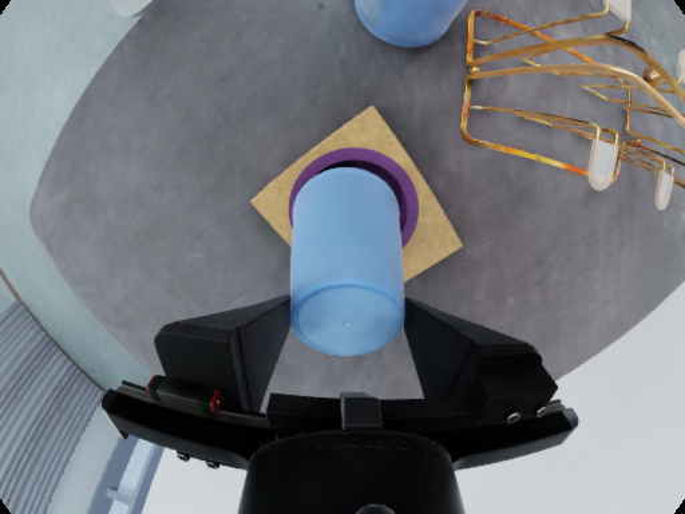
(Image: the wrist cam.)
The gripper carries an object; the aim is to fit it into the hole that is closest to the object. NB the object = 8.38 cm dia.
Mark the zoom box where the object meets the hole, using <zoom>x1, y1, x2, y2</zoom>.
<zoom>170, 110, 410, 350</zoom>
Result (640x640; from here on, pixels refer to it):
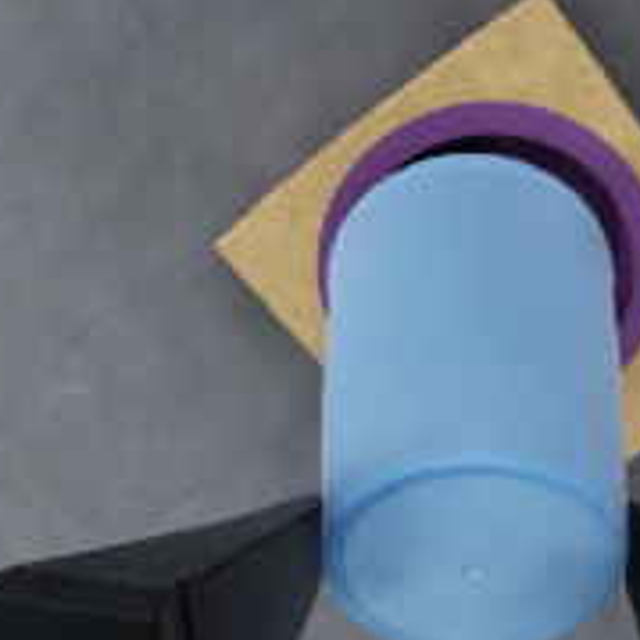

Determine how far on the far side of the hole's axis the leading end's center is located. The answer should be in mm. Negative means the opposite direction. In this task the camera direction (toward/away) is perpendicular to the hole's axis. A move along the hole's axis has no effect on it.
0

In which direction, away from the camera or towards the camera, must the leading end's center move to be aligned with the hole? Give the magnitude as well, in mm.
0 mm

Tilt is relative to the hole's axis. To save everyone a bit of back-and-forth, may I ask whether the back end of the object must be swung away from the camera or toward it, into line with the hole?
Toward

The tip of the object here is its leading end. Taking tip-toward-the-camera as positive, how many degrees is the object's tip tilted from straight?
8 degrees

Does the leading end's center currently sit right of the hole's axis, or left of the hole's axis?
Left

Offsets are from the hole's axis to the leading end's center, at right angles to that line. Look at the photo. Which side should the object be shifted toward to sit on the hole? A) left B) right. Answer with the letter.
B
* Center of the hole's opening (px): (491, 277)
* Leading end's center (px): (470, 288)
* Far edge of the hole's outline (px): (493, 403)
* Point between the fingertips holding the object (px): (472, 517)
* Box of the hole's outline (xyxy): [348, 134, 634, 402]
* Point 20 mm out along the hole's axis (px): (493, 301)
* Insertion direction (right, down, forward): [0.02, -0.48, 0.88]
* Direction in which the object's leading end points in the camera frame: [0.01, -0.59, 0.80]
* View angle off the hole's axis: 20 deg

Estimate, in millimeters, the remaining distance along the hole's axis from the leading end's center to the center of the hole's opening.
Hard to tell from this far: roughly 0 to 20 mm. A closer look would help.
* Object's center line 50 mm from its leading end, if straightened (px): (469, 364)
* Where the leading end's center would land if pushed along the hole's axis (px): (471, 278)
